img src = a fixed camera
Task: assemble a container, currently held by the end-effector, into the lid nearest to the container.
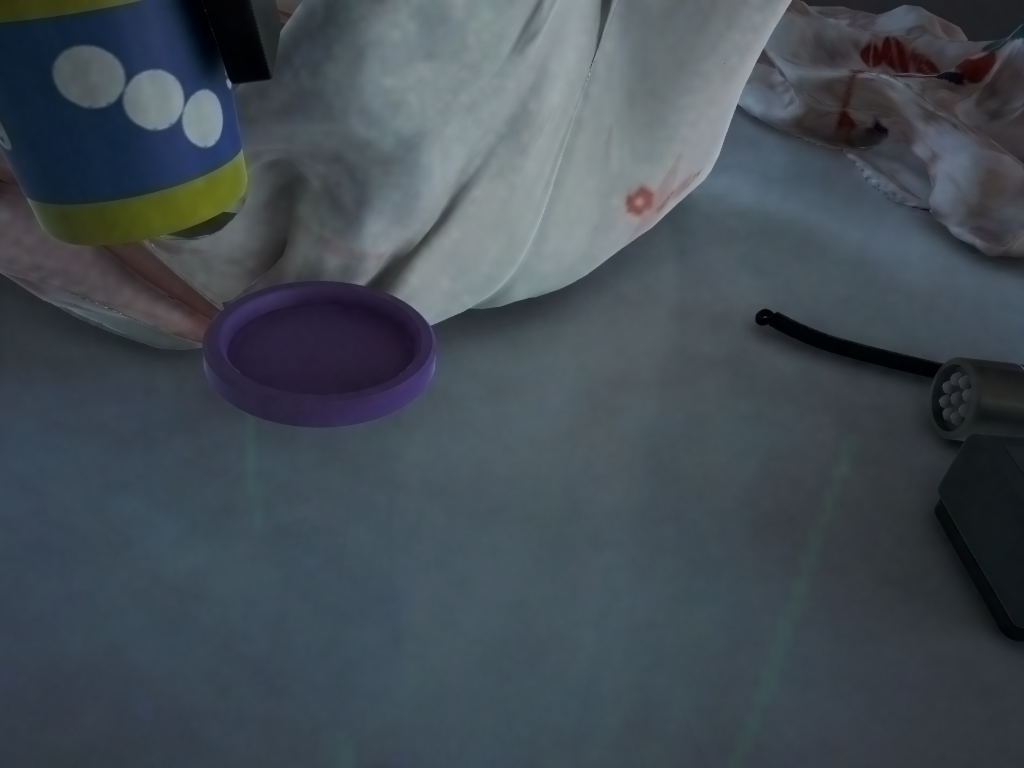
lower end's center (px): (149, 205)
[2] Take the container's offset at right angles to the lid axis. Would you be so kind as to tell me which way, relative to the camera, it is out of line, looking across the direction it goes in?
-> Toward the camera
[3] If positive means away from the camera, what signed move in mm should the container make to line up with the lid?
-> +1.8 mm
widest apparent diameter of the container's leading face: 211 px
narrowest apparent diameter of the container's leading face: 63 px
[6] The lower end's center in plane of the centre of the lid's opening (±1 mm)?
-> no
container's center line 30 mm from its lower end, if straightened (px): (130, 44)
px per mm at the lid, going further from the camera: 2.5
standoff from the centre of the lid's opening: 32.5 mm
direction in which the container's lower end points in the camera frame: [0.09, 0.83, 0.55]
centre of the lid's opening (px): (322, 335)
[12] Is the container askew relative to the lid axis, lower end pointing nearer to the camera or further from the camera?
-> nearer
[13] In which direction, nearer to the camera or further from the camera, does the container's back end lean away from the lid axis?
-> further
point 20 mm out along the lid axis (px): (323, 256)
